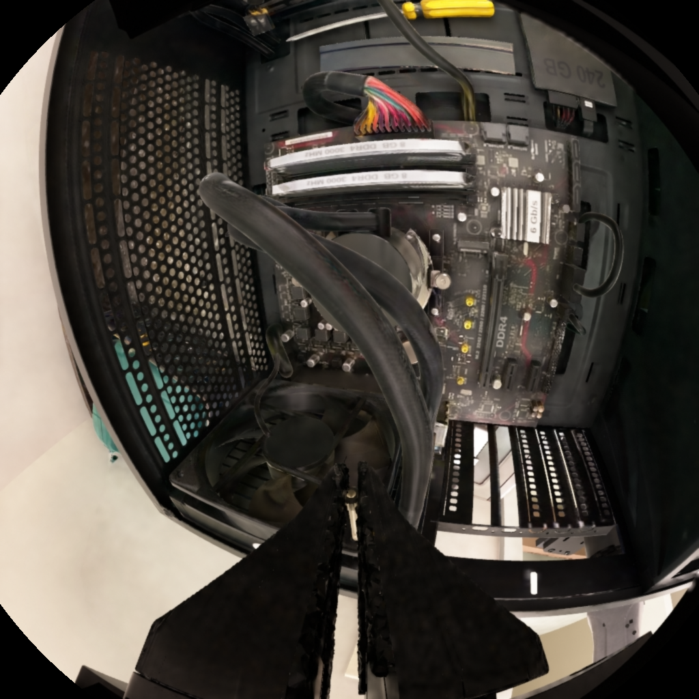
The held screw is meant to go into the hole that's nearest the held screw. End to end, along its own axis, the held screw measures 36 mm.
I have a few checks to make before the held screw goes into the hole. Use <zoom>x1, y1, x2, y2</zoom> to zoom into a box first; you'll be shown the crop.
<zoom>300, 470, 400, 570</zoom>
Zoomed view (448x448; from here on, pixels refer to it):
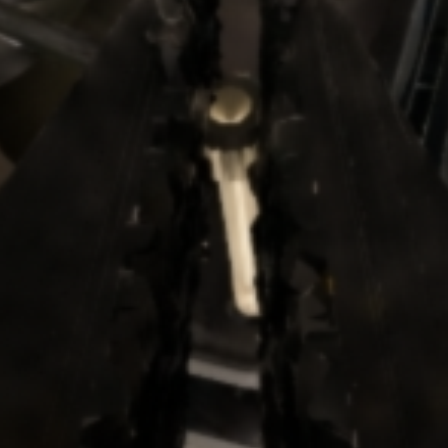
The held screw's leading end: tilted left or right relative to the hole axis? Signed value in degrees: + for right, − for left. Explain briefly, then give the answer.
Leading end at [254, 302]
30 mm back along its center line: [234, 145]
If it were straight, that would be at [241, 128]
The difference has a component of 8.3 px left
At about 12.58 px/mm, that's 8.3 / 12.58 = 0.7 mm
Its tail end leans asin(0.7 / 30) = 1° that way, so its leading end points right
So: +1
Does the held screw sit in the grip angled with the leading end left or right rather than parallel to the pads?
right
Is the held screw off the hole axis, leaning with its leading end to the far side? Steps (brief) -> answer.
If it were straight, the held screw would be seen about 29° from end-on
It's seen about 26° from end-on
Its tail end leans 29 - 26 = 3° to the near side, so its leading end points to the far side
So: yes
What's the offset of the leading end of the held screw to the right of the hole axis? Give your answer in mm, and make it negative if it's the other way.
+0.5
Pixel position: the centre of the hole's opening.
[249, 307]
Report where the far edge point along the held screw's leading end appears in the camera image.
[252, 286]
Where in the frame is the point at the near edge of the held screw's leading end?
[255, 317]
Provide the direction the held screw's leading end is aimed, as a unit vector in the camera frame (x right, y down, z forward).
[0.07, 0.88, 0.48]
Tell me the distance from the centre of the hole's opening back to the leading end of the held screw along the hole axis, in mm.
2.0 mm
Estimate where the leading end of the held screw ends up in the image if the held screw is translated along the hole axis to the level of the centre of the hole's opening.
[254, 311]
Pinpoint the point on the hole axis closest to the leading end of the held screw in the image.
[249, 298]
